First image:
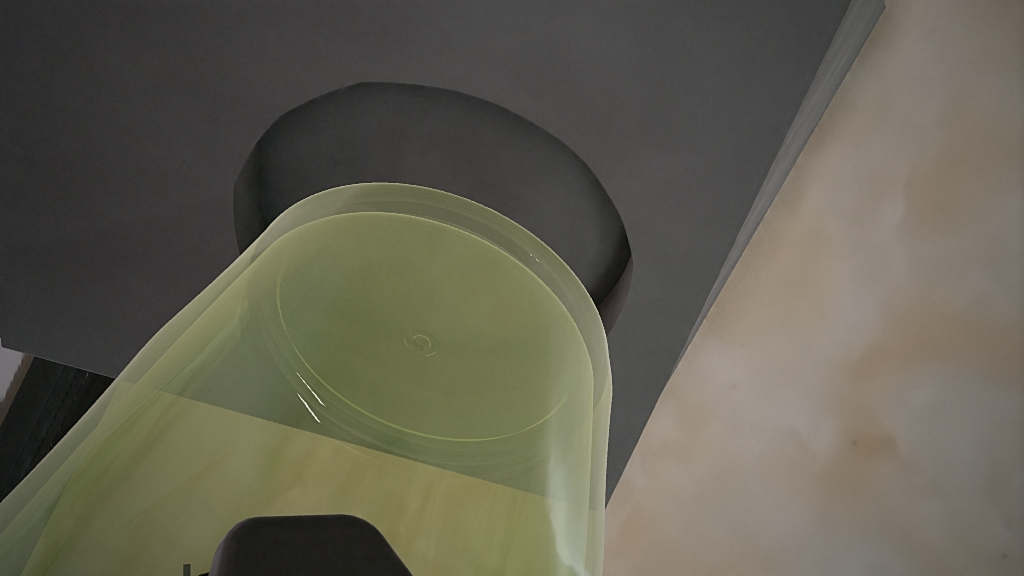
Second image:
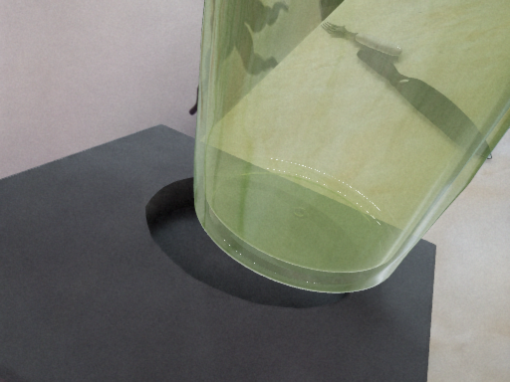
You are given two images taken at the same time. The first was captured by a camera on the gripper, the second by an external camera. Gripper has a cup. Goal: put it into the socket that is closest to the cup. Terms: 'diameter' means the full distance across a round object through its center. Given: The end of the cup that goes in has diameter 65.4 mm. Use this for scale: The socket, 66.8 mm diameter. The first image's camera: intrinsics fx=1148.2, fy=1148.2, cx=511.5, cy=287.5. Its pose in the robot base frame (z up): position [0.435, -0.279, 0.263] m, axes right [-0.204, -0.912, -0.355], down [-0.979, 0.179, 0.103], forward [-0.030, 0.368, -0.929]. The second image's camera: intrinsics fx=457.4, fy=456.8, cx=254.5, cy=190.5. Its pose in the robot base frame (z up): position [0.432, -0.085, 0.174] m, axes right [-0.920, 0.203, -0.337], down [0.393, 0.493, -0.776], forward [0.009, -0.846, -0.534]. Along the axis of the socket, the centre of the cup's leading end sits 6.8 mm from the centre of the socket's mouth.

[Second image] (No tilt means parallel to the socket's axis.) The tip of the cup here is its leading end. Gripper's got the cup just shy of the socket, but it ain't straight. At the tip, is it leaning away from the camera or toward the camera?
Away
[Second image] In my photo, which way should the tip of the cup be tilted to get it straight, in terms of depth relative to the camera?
Toward the camera
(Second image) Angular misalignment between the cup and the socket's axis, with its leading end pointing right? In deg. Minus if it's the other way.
1
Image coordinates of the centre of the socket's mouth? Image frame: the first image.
(428, 256)
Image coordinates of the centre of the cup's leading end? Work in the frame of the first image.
(427, 329)
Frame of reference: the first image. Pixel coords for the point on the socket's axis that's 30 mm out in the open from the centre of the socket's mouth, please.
(384, 388)
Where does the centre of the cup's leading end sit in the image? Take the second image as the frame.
(295, 220)
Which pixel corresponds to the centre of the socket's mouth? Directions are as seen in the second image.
(257, 229)
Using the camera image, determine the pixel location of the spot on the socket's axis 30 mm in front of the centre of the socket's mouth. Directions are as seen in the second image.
(287, 140)
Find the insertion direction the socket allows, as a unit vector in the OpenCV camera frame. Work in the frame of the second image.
[-0.28, 0.86, 0.43]
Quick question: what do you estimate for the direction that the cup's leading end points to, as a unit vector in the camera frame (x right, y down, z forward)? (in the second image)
[-0.25, 0.83, 0.50]
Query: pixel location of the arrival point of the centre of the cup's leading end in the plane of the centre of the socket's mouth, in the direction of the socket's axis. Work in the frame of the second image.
(288, 239)
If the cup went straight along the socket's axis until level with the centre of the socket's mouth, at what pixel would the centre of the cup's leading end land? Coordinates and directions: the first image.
(436, 302)
